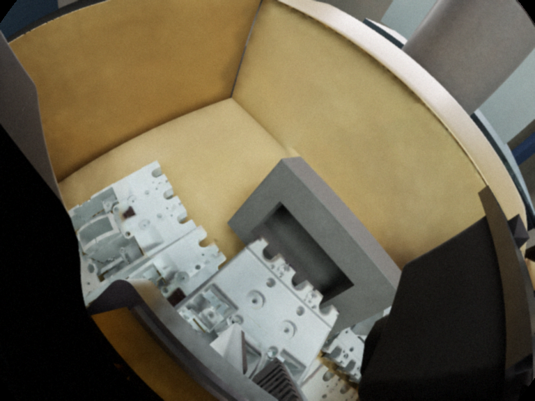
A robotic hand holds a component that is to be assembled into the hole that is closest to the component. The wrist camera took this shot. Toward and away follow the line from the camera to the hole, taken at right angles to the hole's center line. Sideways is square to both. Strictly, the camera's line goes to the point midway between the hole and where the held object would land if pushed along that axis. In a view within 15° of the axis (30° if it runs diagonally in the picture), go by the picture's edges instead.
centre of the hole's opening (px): (300, 258)
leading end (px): (287, 283)
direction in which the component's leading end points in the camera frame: [0.54, -0.38, 0.75]
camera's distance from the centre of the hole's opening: 15.9 cm
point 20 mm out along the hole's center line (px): (289, 271)
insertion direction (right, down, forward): [0.47, -0.22, 0.86]
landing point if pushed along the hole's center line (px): (295, 273)
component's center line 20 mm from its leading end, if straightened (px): (275, 300)
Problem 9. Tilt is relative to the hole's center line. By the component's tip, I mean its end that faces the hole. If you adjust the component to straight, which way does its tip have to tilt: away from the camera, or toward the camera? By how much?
Away from the camera, 12 degrees
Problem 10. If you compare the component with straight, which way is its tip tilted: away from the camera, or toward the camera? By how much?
Toward the camera, 12 degrees
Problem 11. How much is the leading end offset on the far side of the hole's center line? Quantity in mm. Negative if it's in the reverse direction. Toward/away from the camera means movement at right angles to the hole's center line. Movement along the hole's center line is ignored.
13.6
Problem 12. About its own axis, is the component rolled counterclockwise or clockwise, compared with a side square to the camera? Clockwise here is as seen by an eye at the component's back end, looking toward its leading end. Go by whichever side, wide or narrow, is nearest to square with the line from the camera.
clockwise
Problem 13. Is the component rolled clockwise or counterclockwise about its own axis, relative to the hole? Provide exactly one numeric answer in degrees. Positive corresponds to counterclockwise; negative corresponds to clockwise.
1
